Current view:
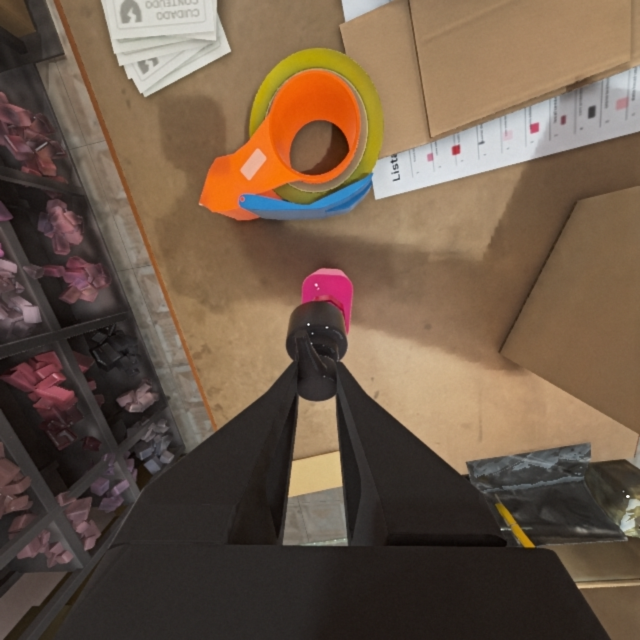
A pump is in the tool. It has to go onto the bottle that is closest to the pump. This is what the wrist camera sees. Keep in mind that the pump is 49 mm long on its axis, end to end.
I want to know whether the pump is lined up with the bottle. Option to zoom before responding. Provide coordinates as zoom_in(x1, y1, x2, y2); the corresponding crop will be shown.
zoom_in(250, 280, 380, 410)
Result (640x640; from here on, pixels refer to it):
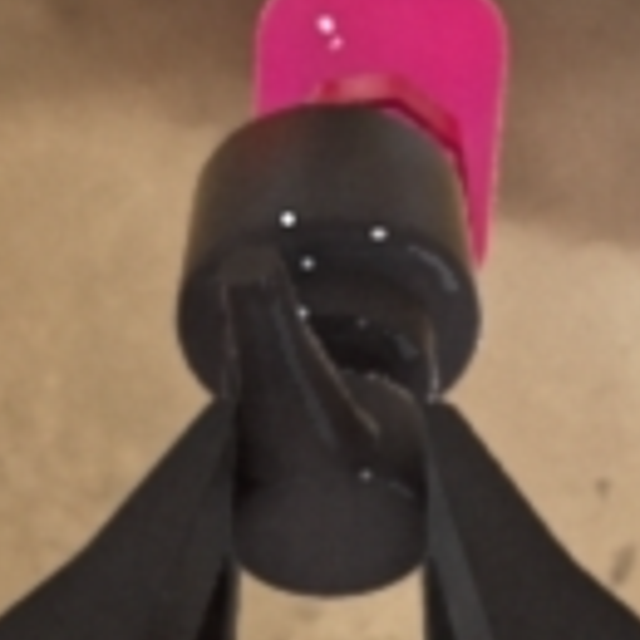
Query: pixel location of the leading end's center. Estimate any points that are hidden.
[328, 217]
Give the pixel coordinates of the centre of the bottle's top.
[367, 200]
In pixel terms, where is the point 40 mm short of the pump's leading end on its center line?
[330, 463]
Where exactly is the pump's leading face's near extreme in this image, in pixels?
[359, 104]
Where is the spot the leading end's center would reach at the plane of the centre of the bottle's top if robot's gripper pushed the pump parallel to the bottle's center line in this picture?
[333, 198]
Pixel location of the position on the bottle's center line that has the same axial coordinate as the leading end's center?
[364, 219]
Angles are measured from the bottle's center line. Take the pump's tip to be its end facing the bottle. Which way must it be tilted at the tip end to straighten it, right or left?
right
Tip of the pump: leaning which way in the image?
Left
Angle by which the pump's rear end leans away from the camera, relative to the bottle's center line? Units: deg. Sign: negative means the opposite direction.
20
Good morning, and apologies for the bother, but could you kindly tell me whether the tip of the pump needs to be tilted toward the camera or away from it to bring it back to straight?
Away
